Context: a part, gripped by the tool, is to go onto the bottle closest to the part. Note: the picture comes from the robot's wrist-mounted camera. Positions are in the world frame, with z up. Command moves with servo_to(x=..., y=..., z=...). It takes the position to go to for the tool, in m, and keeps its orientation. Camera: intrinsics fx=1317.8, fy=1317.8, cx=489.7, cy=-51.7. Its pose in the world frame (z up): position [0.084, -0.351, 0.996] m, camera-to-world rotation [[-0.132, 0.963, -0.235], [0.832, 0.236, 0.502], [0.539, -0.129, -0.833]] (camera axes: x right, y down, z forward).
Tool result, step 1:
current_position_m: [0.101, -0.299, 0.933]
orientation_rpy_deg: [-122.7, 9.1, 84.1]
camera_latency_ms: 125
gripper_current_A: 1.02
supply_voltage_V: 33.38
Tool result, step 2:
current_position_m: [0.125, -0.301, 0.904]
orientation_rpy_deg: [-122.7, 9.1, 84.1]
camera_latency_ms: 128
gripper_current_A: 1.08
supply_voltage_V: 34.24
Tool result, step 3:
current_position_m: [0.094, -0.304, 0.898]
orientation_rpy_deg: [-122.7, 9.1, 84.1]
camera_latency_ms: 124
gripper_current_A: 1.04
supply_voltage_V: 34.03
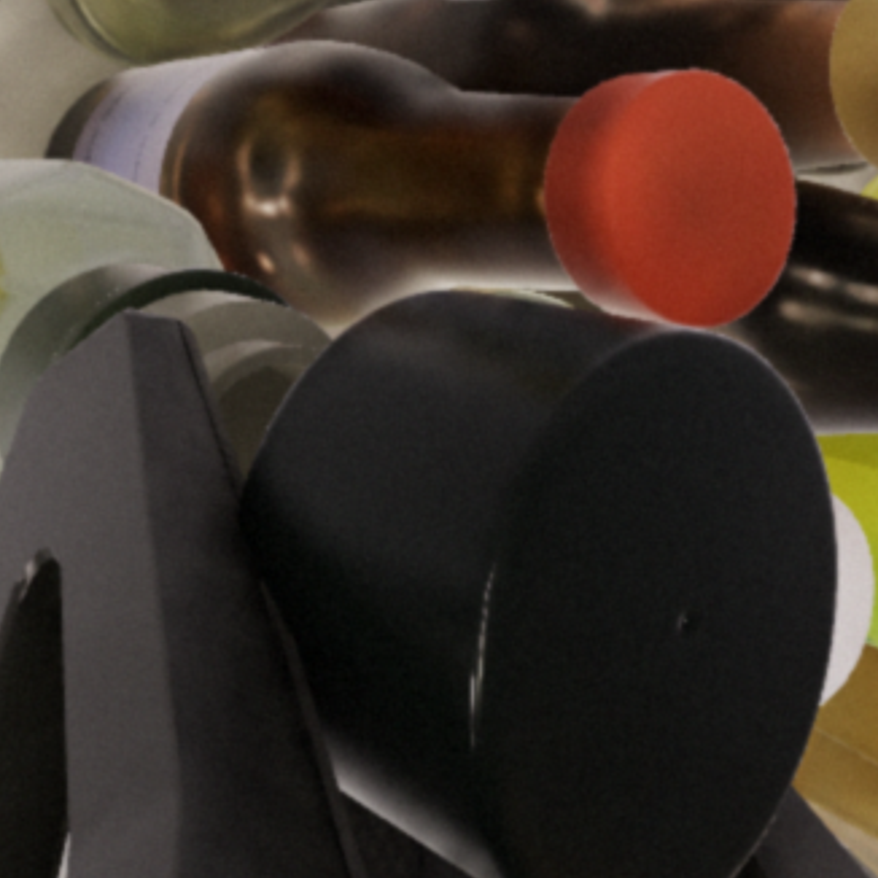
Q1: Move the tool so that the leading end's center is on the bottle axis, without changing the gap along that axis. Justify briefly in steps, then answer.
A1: Now at [0.094, -0.304, 0.898]
Move by [0.001, 0.002, 0.000]
x: 0.094 + 0.001 = 0.095
y: -0.304 + 0.002 = -0.302
z: 0.898 + 0.000 = 0.898
=> servo_to(x=0.095, y=-0.302, z=0.898)

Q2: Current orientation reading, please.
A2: [-122.7, 9.1, 84.1]
